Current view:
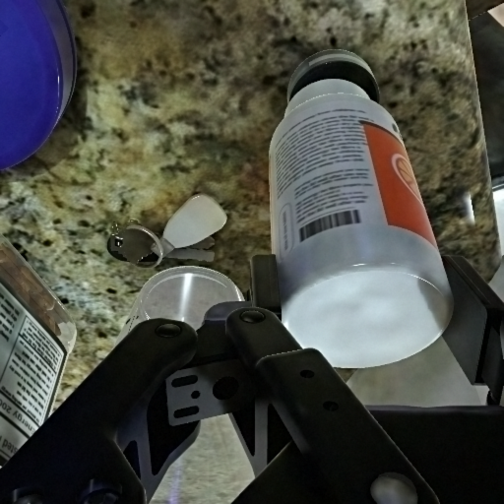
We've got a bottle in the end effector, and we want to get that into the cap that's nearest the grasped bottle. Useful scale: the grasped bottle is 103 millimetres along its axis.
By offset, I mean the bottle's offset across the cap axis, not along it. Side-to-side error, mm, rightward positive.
-3.8 mm
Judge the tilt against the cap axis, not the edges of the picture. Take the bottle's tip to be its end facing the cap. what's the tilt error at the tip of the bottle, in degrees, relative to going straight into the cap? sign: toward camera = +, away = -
+4.0°
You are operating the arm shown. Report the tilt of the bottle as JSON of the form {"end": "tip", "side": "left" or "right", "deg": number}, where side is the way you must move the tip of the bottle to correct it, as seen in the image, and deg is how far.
{"end": "tip", "side": "left", "deg": 2.2}
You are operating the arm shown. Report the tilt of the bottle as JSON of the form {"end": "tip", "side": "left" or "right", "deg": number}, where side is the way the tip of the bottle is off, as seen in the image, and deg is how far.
{"end": "tip", "side": "right", "deg": 2.2}
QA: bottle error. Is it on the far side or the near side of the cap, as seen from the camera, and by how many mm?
Near side, 3.2 mm
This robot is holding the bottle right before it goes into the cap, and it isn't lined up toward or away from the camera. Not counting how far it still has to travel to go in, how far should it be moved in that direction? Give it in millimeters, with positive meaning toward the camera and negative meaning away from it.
-3.2 mm
